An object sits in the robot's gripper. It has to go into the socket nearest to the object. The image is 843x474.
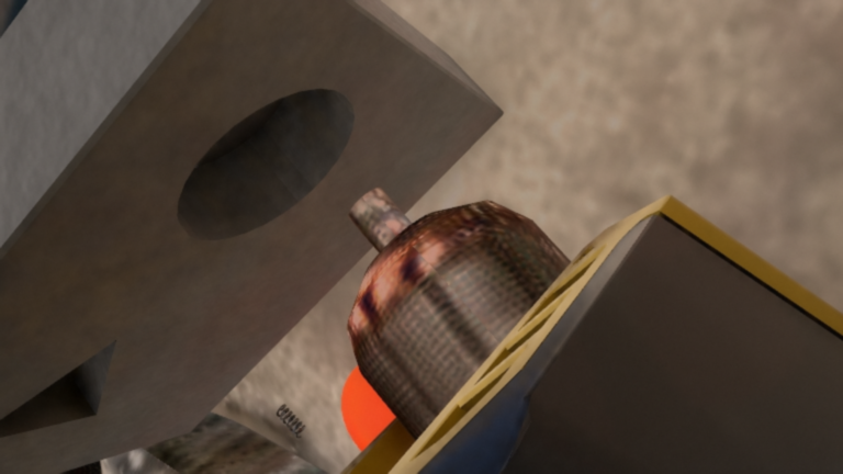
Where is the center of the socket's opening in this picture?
[271, 168]
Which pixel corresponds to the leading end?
[364, 202]
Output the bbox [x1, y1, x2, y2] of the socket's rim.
[177, 89, 353, 240]
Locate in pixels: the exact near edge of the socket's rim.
[232, 128]
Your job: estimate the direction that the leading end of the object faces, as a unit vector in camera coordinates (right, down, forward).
[-0.64, -0.74, 0.20]
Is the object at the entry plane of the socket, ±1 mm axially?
no
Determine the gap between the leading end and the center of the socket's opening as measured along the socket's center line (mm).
15 mm
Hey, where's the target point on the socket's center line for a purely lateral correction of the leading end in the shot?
[325, 235]
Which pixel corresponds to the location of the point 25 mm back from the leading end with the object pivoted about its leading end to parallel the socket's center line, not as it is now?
[468, 324]
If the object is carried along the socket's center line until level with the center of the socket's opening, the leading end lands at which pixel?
[309, 137]
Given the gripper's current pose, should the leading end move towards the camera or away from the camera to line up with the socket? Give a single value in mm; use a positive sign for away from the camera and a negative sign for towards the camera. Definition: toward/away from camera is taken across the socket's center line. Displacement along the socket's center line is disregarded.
0
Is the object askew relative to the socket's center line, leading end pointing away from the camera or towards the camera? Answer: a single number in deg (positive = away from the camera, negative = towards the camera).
-4.3
